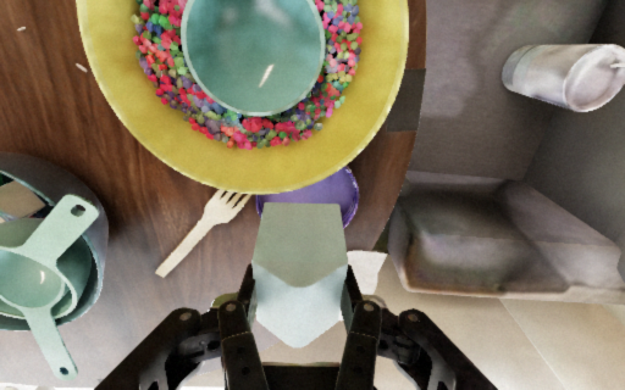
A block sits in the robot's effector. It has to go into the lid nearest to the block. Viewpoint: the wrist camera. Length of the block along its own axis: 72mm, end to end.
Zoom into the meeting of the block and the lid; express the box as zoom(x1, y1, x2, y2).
zoom(160, 70, 440, 350)
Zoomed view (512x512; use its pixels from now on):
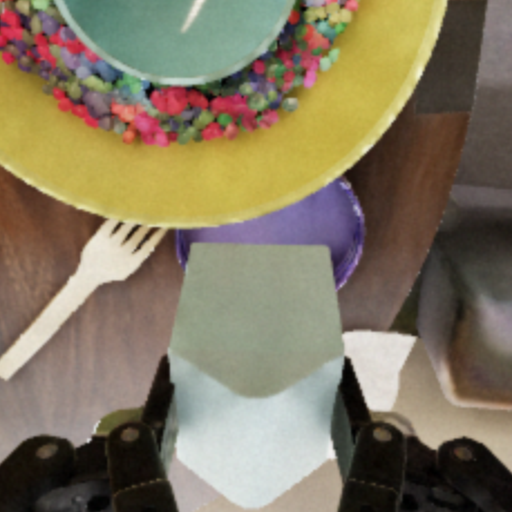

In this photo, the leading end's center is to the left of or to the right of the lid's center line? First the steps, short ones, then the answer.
Leading end at [258, 296], lid at [270, 241]
Gap along the axis ≈ 57.9 mm
Pushed straight in, it lands at [257, 225]
Its miss has a component of 11.9 px to the left
Scale that way ≈ 2.04 px/mm
Offset = 11.9 / 2.04 = 5.8 mm
So: left

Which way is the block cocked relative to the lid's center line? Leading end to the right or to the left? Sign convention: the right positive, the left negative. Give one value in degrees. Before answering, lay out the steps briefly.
Leading end at [258, 296]
50 mm back along its center line: [256, 398]
If it were straight, that would be at [259, 390]
The difference has a component of 3.0 px to the left
At about 3.18 px/mm, that's 3.0 / 3.18 = 0.9 mm
Its back end leans asin(0.9 / 50) = 1° that way, so its leading end points to the right
So: 1

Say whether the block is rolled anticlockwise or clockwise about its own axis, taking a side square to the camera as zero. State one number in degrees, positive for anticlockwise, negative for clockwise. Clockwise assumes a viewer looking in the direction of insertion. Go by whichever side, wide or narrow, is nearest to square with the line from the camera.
-1

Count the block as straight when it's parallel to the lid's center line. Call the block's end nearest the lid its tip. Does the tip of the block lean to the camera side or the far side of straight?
It leans to the camera side, by 4°.

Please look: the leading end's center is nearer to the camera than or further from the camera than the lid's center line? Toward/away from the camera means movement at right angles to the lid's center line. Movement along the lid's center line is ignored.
nearer
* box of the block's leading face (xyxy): [191, 240, 329, 344]
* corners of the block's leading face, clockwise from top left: [191, 240], [329, 244], [316, 344], [195, 341]
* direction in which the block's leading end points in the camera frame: [-0.02, -0.54, 0.84]
